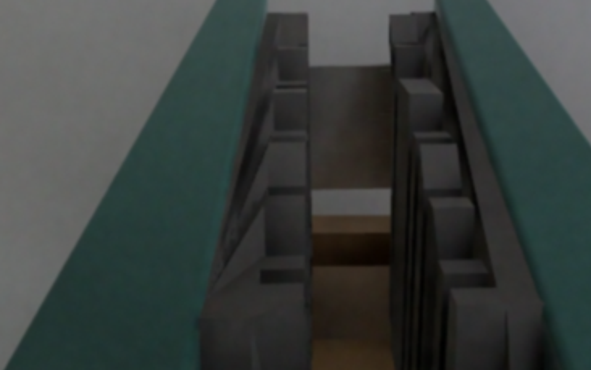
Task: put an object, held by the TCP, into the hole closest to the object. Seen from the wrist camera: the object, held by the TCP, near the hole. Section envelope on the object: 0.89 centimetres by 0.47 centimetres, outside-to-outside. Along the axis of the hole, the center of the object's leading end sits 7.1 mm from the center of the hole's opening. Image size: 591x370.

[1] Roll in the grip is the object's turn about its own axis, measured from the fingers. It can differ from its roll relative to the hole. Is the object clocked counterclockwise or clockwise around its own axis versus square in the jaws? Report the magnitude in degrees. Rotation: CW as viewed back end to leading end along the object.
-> 1° counterclockwise

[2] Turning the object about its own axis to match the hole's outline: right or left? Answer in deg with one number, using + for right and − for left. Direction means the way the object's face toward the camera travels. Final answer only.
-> 0

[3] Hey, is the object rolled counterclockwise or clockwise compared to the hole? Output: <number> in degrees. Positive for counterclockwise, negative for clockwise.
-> 0

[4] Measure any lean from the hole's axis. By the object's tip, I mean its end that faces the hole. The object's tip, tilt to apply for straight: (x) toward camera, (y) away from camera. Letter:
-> x

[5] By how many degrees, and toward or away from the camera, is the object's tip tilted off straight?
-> 9 degrees, away from the camera.

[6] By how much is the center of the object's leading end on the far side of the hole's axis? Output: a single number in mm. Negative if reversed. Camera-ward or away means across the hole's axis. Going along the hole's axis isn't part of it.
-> 2

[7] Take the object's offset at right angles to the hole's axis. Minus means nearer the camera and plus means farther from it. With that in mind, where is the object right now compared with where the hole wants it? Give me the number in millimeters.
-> +2 mm
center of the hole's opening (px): (345, 249)
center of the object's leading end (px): (345, 173)
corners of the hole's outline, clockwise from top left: (295, 233), (394, 232), (398, 265), (294, 266)
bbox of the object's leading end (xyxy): [298, 157, 394, 190]
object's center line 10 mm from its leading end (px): (345, 85)
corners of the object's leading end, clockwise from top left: (298, 159), (390, 157), (394, 188), (298, 190)
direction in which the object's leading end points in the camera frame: [0.00, 0.79, 0.61]
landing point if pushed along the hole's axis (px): (344, 235)
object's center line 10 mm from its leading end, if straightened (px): (346, 76)
